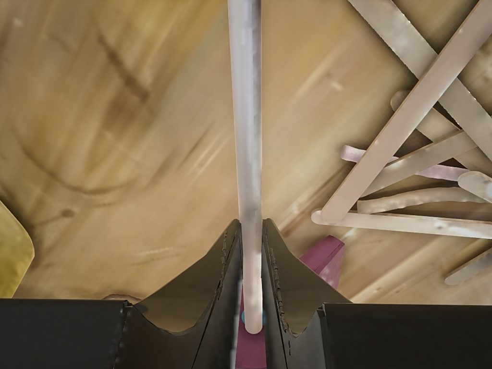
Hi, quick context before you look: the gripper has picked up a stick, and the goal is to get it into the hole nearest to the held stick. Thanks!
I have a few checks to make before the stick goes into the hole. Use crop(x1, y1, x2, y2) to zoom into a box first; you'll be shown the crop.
crop(220, 269, 320, 369)
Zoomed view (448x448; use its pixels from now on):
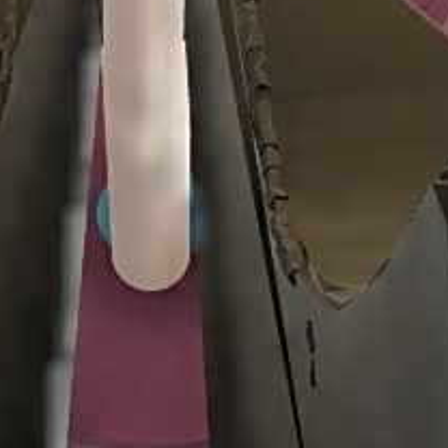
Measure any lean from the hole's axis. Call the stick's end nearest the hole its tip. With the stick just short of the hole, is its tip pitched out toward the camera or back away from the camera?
Back away from the camera
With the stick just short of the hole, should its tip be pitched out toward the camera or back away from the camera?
Out toward the camera
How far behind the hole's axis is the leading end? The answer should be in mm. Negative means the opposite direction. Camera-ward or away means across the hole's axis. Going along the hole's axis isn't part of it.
-6.2
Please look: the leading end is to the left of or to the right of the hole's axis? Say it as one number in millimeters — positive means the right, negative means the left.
-0.5
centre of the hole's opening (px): [155, 212]
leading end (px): [150, 256]
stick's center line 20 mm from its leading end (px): [147, 136]
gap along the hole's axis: 2.3 mm
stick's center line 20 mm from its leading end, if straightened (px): [146, 122]
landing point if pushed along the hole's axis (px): [151, 270]
